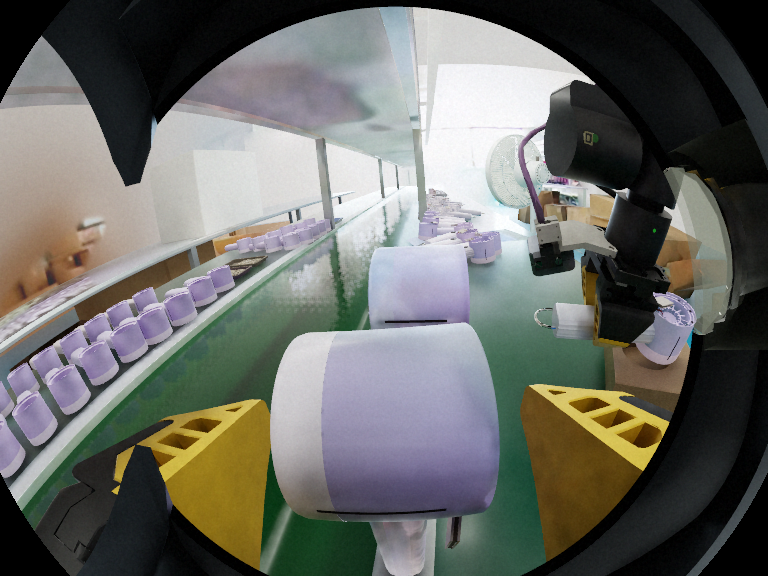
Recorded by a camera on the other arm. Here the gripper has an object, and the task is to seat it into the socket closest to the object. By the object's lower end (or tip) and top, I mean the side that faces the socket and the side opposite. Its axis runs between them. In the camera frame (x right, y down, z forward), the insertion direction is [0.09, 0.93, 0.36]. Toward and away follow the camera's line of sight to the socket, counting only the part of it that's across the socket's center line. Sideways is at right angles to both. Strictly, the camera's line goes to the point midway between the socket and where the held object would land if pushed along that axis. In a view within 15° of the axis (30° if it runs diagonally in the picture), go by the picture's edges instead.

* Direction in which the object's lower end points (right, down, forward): [0.15, 0.84, 0.53]
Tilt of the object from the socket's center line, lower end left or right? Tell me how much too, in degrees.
Left, 7°
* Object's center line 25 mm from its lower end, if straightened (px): (662, 326)
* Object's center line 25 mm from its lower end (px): (664, 328)
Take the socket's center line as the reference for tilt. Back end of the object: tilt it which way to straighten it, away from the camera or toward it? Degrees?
Away from the camera, 9°
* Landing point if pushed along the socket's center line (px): (653, 353)
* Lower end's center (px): (656, 345)
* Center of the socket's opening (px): (646, 352)
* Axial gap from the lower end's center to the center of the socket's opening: 11 mm
